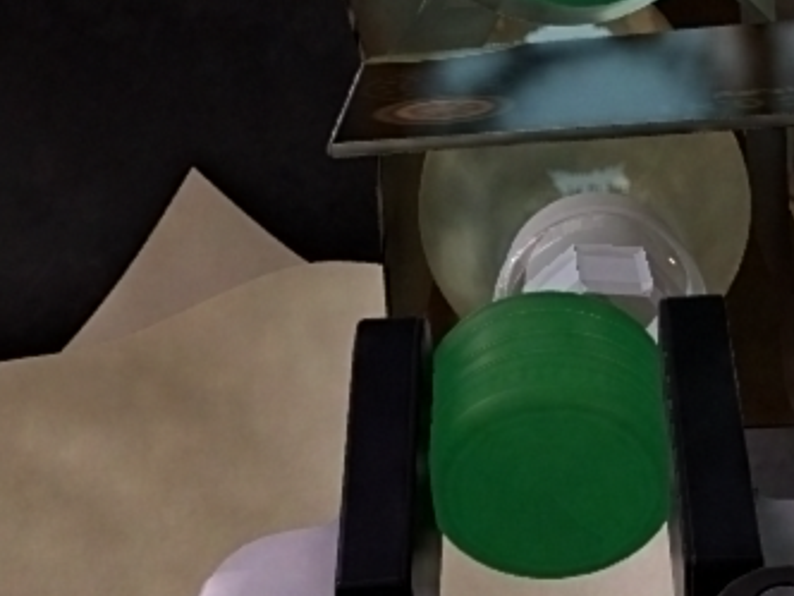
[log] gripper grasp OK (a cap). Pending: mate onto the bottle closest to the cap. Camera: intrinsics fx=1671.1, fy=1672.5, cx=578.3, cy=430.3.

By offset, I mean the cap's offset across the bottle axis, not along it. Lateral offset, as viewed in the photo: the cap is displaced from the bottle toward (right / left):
Left
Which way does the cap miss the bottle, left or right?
left
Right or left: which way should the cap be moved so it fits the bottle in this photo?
right
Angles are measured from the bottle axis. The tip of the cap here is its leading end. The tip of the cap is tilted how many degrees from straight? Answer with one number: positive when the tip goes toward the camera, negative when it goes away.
+17.1°
